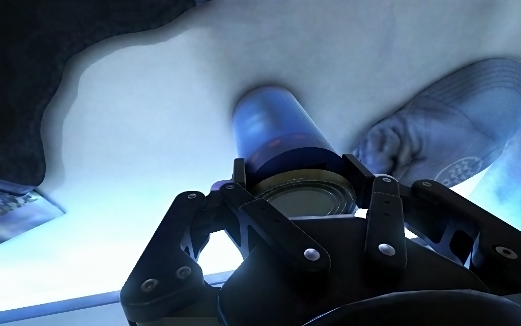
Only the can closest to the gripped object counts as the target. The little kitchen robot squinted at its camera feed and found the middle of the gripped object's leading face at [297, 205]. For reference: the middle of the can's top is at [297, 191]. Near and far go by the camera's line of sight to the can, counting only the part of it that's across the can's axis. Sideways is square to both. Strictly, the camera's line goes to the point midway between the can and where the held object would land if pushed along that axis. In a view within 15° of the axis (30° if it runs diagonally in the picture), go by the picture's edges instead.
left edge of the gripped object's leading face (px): [245, 217]
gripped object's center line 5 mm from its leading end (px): [298, 211]
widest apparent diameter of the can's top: 106 px
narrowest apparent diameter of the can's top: 70 px
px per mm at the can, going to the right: 1.5
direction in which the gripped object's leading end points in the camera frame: [-0.07, -0.73, 0.68]
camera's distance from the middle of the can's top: 16.3 cm
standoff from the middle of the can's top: 7.8 mm
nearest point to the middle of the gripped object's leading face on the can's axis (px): [301, 199]
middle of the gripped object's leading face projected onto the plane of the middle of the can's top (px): [293, 196]
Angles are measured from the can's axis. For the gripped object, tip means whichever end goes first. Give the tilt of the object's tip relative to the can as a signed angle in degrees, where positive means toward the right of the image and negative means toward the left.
+9°
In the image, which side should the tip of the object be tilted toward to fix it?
Left
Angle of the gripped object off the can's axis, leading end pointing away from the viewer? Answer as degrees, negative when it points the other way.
-6
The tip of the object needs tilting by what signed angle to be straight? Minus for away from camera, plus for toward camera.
-6°
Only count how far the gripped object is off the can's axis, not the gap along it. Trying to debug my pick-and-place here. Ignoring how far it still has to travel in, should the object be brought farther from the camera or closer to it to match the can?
Closer
